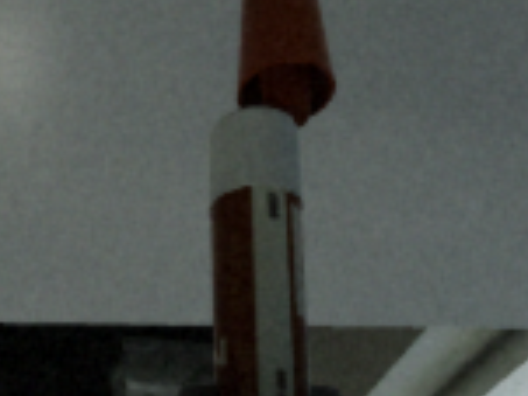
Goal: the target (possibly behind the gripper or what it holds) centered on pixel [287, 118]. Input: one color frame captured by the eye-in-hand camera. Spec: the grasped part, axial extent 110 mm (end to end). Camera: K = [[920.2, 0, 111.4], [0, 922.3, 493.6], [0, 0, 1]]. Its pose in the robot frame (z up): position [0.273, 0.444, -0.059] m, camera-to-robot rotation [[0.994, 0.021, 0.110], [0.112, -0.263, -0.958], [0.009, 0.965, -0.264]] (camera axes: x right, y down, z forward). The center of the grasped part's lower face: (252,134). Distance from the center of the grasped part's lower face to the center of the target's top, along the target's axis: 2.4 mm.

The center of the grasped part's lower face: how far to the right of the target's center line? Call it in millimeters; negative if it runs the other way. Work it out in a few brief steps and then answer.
Leading end at (252,134), target at (287,118)
Gap along the axis ≈ 2.4 mm
Pushed straight on, it lands at (252,124)
Its miss has a component of 35.7 px to the left
Scale that way ≈ 5.27 px/mm
Offset = 35.7 / 5.27 = 6.8 mm
So: -6.8
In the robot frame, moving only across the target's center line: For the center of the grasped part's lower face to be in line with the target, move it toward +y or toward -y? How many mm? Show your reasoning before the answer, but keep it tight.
Move to the right ≈ 6.8 mm, along [0.95, 0.31, 0.00]
Move away from the viewer ≈ -0.1 mm, along [0.31, -0.95, 0.00]
y: 6.8 × 0.31 + -0.1 × -0.95 = 2.2 mm
So: +y, 2.2 mm
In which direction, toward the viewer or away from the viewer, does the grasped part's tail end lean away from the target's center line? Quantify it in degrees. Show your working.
Leading end at (252,134)
50 mm back along its center line: (261,375)
If it were straight, that would be at (266,375)
The difference has a component of 0.5 px toward the viewer
At about 2.13 px/mm, that's 0.5 / 2.13 = 0.2 mm
Its tail end leans asin(0.2 / 50) = 0° that way
So: 0°
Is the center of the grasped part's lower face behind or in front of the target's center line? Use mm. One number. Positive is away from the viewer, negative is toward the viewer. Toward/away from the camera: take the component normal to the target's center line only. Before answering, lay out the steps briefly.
Leading end at (252,134), target at (287,118)
Gap along the axis ≈ 2.4 mm
Pushed straight on, it lands at (252,124)
Its miss has a component of 0.3 px away from the viewer
Scale that way ≈ 3.31 px/mm
Offset = 0.3 / 3.31 = 0.1 mm
So: 0.1
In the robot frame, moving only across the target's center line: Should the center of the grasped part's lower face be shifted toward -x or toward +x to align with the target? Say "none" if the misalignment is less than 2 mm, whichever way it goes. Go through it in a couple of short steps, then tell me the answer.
Move to the right ≈ 6.8 mm, along [0.95, 0.31, 0.00]
Move away from the viewer ≈ -0.1 mm, along [0.31, -0.95, 0.00]
x: 6.8 × 0.95 + -0.1 × 0.31 = 6.4 mm
So: +x
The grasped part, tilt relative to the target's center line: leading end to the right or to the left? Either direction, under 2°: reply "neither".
neither
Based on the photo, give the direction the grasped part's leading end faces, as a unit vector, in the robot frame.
[0.02, 0.00, -1.00]
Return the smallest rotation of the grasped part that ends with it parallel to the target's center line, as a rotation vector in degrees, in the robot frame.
[0, 1, 0]
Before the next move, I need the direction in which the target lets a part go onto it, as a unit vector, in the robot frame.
[0.00, 0.00, -1.00]
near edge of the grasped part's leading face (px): (249,104)
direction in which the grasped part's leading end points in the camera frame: [0.01, -0.96, 0.26]
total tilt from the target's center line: 1°
